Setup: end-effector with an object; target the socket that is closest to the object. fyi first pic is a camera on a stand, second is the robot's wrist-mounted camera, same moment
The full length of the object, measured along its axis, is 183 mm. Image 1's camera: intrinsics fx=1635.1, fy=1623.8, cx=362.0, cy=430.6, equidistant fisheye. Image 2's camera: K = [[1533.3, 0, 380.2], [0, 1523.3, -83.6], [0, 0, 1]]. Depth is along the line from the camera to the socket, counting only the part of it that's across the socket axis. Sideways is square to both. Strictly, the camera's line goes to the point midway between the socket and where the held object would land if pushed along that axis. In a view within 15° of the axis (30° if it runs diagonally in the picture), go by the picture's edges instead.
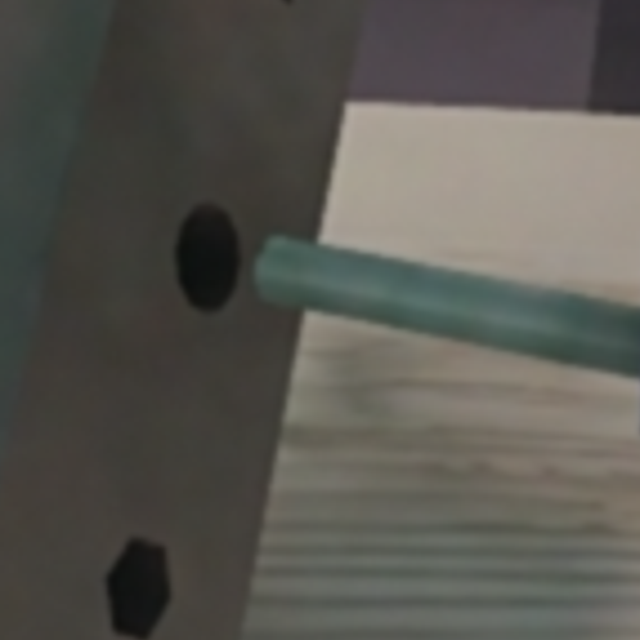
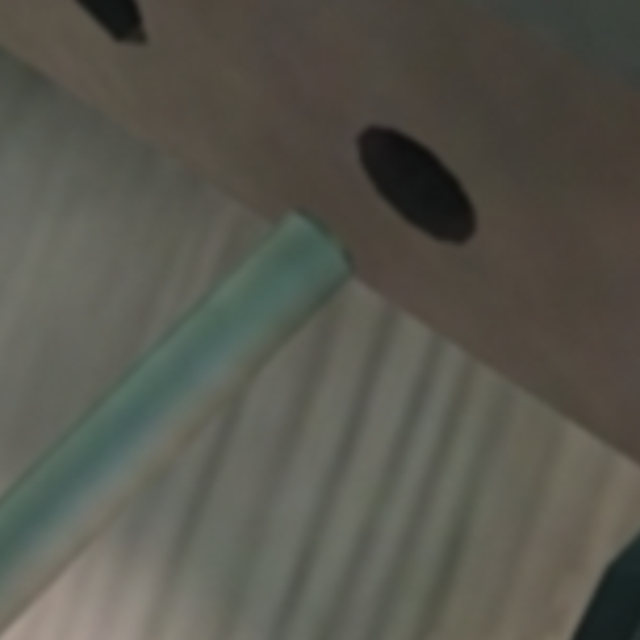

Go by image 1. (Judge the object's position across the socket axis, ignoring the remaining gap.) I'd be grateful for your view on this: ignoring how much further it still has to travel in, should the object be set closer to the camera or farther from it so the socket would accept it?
farther
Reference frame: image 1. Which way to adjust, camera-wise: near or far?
Far.
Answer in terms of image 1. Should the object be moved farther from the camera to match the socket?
Yes
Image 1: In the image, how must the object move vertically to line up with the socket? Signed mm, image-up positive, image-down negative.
+1.0 mm
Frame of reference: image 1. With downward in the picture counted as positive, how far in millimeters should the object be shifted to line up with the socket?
-1.0 mm
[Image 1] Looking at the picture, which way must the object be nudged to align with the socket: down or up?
Up
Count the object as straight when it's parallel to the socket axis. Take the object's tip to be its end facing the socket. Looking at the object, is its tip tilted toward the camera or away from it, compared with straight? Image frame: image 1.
toward
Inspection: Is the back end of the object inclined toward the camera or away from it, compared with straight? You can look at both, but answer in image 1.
The back end is inclined 8° away from the camera.
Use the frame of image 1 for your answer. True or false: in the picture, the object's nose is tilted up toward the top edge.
True
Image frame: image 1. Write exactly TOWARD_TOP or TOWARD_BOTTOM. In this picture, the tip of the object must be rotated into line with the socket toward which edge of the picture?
TOWARD_BOTTOM
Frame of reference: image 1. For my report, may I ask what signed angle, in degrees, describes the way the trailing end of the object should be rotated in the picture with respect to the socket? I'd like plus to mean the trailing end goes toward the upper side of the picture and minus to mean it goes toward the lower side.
+10°
